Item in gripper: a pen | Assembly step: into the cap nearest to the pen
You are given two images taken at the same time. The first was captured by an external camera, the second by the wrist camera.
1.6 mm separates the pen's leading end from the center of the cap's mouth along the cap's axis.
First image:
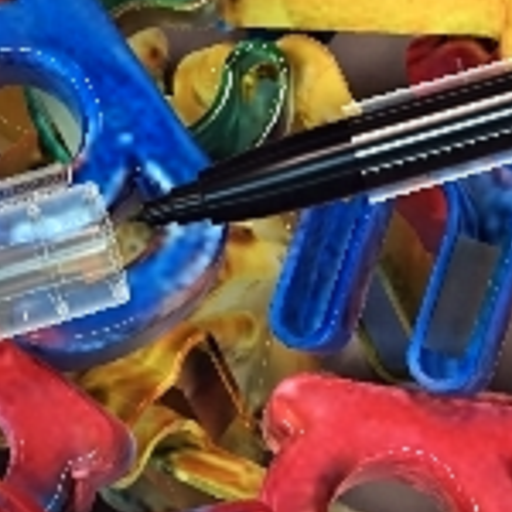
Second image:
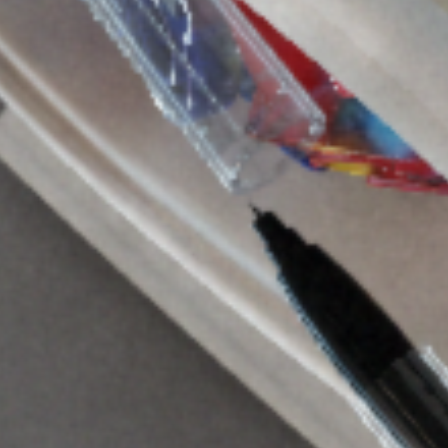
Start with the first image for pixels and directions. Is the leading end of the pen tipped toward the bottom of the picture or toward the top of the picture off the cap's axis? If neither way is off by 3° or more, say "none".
none

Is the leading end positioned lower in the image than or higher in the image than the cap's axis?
higher

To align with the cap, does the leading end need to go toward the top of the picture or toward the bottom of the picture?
down

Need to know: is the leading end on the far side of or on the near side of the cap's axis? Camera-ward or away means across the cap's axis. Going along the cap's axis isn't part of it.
near side

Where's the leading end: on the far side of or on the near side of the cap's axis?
near side
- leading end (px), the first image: (122,222)
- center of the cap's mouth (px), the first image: (111,241)
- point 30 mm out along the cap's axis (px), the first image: (461,136)
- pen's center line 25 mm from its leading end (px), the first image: (418,137)
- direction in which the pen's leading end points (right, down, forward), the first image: [-0.96, 0.28, -0.03]
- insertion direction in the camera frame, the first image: [-0.96, 0.29, -0.02]
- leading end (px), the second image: (248,201)
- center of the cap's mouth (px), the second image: (278,154)
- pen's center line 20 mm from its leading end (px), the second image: (392,378)
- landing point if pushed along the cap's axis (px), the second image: (238,188)
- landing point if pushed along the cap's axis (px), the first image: (103,228)
